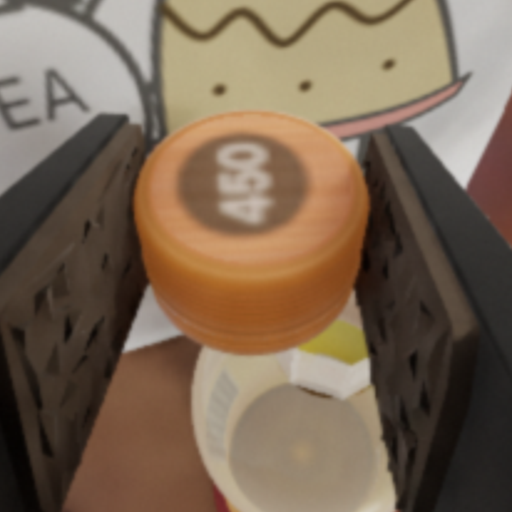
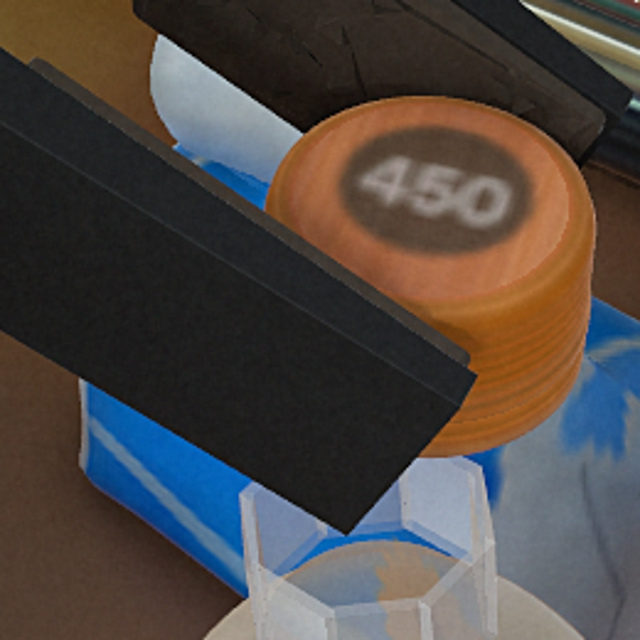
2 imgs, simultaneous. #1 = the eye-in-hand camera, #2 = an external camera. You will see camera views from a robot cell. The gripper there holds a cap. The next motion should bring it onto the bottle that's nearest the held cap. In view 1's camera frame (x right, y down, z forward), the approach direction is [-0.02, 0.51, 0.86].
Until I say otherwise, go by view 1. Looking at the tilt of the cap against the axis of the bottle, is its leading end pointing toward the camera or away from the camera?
Toward
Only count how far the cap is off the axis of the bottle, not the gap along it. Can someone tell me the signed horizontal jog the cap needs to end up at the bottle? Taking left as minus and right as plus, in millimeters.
+14.9 mm
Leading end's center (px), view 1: (253, 262)
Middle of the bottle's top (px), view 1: (341, 299)
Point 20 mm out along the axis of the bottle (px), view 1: (356, 240)
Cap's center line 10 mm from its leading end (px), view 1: (253, 223)
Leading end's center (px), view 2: (424, 338)
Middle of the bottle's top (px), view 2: (365, 517)
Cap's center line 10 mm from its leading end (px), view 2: (428, 266)
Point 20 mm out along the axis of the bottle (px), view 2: (351, 374)
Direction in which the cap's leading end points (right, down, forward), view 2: [-0.06, 0.57, 0.82]
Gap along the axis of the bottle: 11.3 mm
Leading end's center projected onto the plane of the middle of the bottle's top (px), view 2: (429, 418)
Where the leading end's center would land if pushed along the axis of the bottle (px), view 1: (255, 294)
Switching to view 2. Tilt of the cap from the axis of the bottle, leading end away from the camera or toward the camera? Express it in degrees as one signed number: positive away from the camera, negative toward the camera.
3
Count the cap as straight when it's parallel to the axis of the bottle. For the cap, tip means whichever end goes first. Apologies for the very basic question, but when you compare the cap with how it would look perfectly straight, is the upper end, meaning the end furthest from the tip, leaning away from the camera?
No
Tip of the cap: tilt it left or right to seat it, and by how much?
Right by 5°
